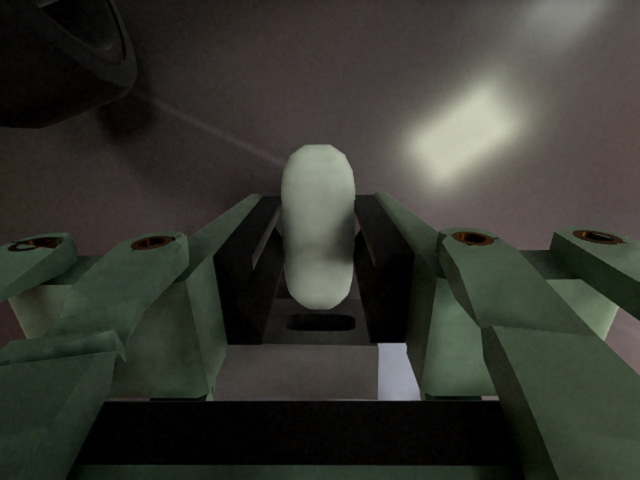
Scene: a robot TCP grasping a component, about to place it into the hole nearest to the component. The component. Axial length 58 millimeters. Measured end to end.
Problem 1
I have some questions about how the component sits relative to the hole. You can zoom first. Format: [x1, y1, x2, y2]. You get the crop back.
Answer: [180, 90, 450, 360]
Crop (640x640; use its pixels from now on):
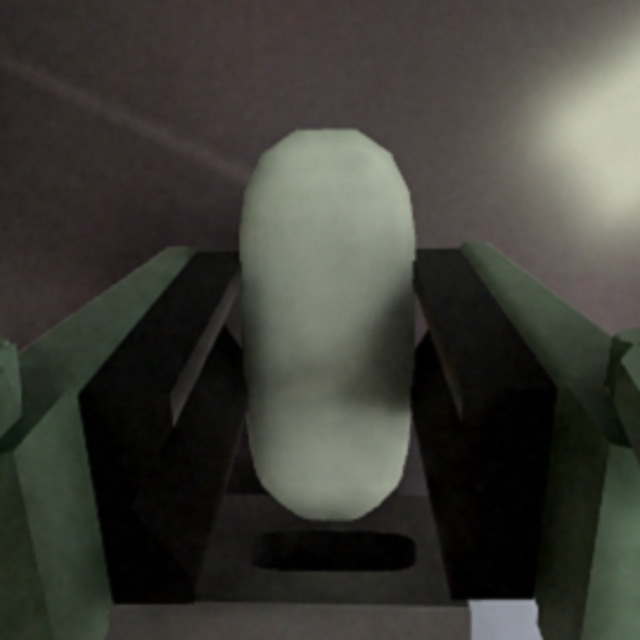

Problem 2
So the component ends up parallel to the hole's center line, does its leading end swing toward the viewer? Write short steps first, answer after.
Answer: If it were straight, the component would be seen about 67° from end-on
It's seen about 61° from end-on
Its tail end leans 67 - 61 = 6° toward the viewer, so its leading end points away from the viewer
So: Yes

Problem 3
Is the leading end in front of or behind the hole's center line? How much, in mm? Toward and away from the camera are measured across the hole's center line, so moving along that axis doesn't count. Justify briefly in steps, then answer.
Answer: Leading end at (330, 515), hole at (331, 550)
Gap along the axis ≈ 3.4 mm
Pushed straight in, it lands at (330, 535)
Its miss has a component of 14.9 px away from the viewer
Scale that way ≈ 2.88 px/mm
Offset = 14.9 / 2.88 = 5.2 mm
So: Behind, 5.2 mm
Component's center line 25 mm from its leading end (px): (328, 364)
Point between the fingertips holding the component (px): (328, 322)
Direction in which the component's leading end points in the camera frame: [0.01, 0.96, 0.28]
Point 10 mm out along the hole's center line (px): (330, 487)
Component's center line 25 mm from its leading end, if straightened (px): (327, 360)
